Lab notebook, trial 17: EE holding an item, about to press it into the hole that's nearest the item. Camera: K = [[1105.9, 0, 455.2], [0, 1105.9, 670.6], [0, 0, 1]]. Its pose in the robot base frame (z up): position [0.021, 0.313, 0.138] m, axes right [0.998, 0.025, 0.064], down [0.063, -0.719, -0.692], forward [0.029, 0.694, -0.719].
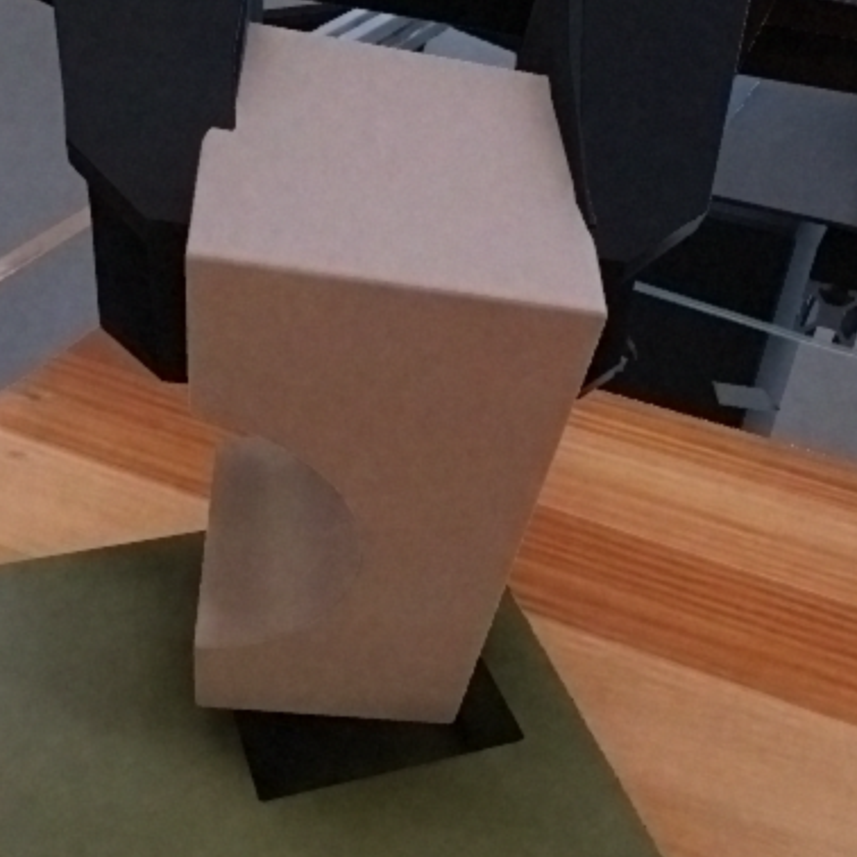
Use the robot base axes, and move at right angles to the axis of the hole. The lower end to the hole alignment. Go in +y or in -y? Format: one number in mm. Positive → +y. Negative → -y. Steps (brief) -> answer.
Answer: Move right ≈ 3.5 mm, along [0.99, 0.10, 0.00]
Move away from the camera ≈ -4.9 mm, along [-0.10, 0.99, 0.00]
y: 3.5 × 0.1 + -4.9 × 0.99 = -4.5 mm
Answer: -4.5
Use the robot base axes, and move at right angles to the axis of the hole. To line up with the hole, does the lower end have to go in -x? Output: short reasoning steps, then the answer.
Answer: Move right ≈ 3.5 mm, along [0.99, 0.10, 0.00]
Move away from the camera ≈ -4.9 mm, along [-0.10, 0.99, 0.00]
x: 3.5 × 0.99 + -4.9 × -0.1 = 4.0 mm
Answer: No
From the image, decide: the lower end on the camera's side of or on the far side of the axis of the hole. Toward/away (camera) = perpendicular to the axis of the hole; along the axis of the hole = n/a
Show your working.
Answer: Lower end at [330, 613], hole at [359, 675]
Gap along the axis ≈ 6.1 mm
Pushed straight in, it lands at [331, 648]
Its miss has a component of 27.6 px away from the camera
Scale that way ≈ 5.67 px/mm
Offset = 27.6 / 5.67 = 4.9 mm
Answer: Far side
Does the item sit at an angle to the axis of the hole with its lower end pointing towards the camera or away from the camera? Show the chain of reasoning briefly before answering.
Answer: If it were straight, the item would be seen about 47° from end-on
It's seen about 35° from end-on
Its top leans 47 - 35 = 12° towards the camera, so its lower end points away from the camera
Answer: Away
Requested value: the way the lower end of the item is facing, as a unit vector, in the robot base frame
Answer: [-0.14, 0.20, -0.97]
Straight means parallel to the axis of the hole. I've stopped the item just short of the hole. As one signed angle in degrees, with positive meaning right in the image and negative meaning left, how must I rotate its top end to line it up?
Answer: -7°
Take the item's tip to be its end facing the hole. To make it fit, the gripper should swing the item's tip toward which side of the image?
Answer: Right
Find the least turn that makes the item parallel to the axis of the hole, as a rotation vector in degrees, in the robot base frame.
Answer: [-12, -8, 0]
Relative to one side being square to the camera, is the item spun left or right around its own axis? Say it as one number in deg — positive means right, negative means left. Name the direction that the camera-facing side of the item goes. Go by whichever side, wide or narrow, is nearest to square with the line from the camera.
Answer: +7
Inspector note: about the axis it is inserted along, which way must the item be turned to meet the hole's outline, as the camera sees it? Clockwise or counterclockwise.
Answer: counterclockwise
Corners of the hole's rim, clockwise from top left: [205, 616], [439, 572], [525, 739], [259, 802]
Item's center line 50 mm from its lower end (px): [390, 288]
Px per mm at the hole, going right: 8.0
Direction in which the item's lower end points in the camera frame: [-0.20, 0.51, 0.83]
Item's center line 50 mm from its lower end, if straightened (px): [321, 213]
